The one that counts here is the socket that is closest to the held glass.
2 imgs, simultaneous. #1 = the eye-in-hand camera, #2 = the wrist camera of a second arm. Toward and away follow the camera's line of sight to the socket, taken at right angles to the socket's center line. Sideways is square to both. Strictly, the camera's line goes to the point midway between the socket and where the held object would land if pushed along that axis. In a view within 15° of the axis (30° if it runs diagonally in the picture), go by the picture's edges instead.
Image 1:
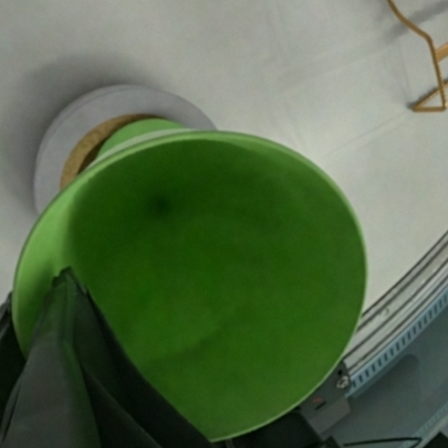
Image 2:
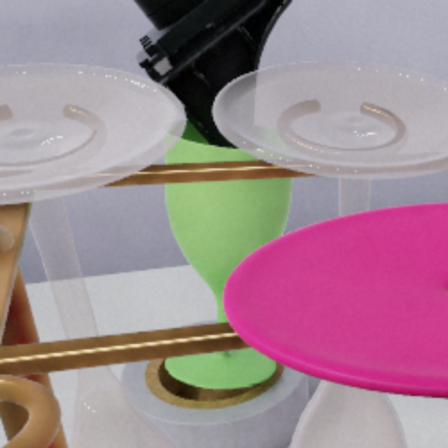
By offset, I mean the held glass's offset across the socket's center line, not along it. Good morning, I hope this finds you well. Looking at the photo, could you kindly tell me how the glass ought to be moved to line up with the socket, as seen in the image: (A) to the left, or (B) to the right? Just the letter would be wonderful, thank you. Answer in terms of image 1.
A
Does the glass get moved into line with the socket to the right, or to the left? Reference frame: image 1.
left
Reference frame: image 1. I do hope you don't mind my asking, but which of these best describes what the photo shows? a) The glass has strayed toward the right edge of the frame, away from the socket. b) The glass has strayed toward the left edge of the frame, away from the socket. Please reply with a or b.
a
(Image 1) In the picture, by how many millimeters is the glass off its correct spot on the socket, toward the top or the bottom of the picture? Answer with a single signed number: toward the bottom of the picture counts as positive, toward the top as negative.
-8.3 mm
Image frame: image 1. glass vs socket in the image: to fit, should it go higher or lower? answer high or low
low
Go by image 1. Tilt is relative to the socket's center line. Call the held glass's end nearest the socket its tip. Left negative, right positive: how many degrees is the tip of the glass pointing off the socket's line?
11°
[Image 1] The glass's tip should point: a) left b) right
a
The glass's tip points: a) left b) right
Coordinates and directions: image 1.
b
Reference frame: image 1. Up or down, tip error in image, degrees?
Down 5°
